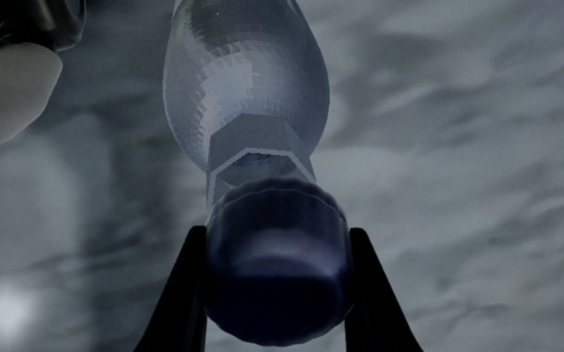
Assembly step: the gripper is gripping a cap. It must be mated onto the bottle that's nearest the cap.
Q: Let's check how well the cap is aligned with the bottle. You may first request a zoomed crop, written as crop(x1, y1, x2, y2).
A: crop(130, 62, 420, 352)
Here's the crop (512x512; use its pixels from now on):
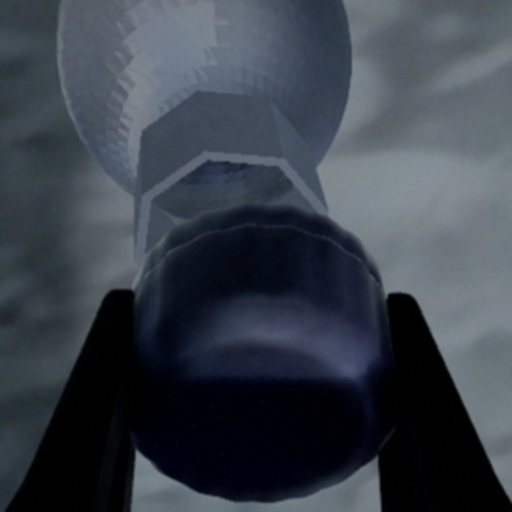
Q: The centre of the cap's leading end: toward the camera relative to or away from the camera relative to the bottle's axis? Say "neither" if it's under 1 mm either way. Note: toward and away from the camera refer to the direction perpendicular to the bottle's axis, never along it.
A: away
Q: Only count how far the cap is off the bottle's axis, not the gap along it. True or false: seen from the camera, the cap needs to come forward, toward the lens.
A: True
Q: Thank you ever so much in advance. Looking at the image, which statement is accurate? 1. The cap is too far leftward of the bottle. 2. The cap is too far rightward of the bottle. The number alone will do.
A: 2
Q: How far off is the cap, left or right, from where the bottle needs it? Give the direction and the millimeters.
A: 2.6 mm right
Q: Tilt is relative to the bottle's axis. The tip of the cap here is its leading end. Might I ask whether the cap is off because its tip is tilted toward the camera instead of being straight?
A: Yes
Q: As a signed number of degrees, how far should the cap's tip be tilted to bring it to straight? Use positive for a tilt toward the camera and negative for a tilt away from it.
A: -5°
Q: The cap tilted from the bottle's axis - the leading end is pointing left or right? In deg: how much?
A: right, 5°
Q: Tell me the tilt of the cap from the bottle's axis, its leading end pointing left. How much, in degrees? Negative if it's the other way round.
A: -5
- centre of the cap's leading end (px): (258,294)
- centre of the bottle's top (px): (231,236)
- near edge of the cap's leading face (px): (242,196)
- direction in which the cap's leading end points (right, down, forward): [-0.02, -0.58, 0.81]
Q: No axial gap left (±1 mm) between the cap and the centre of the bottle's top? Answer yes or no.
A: no
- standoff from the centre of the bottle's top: 12.5 mm
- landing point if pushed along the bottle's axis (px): (250,245)
